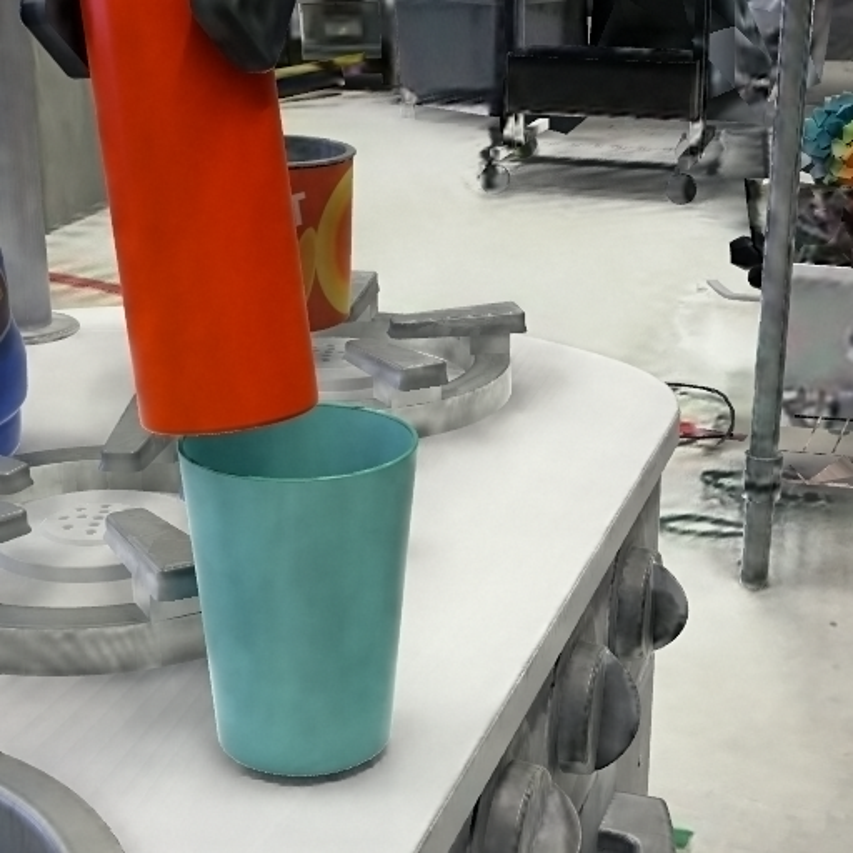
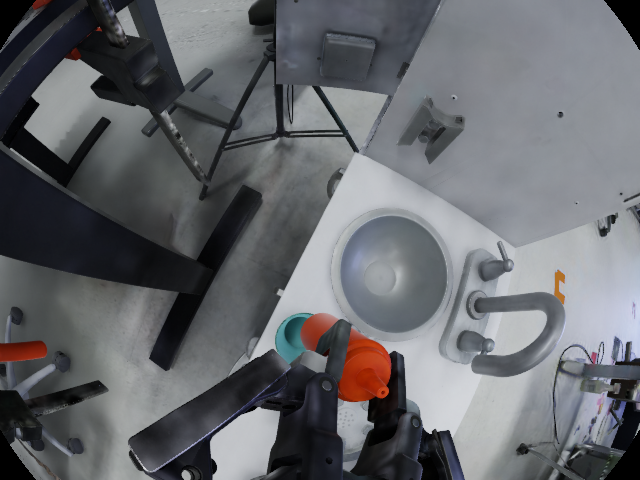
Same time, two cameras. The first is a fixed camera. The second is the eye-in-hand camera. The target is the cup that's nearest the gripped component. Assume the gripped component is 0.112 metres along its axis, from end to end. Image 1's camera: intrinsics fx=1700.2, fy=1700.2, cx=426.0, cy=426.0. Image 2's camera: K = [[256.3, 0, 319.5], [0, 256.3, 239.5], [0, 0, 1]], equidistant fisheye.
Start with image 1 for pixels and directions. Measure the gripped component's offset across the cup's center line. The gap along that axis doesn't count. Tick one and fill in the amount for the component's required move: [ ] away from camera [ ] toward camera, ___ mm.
Away from camera, 7.9 mm
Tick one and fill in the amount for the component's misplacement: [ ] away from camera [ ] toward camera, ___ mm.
Toward camera, 7.9 mm
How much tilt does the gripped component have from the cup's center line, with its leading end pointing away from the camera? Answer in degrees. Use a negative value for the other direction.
-7
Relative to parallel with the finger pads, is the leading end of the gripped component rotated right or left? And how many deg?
3 deg right
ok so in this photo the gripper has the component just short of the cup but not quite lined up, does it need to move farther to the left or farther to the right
farther to the right
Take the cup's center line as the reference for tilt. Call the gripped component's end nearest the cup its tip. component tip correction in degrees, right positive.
-6
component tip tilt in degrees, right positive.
6
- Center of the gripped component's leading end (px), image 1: [231, 415]
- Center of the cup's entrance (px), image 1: [298, 438]
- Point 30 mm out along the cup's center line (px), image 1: [295, 294]
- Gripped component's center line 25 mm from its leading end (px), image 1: [213, 289]
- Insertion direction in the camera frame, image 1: [0.00, 0.95, 0.32]
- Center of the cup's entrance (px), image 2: [304, 341]
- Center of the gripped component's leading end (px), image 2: [321, 333]
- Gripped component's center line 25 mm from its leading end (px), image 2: [329, 341]
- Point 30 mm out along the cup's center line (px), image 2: [306, 347]
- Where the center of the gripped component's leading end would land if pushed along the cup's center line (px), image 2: [320, 332]
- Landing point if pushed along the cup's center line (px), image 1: [232, 453]
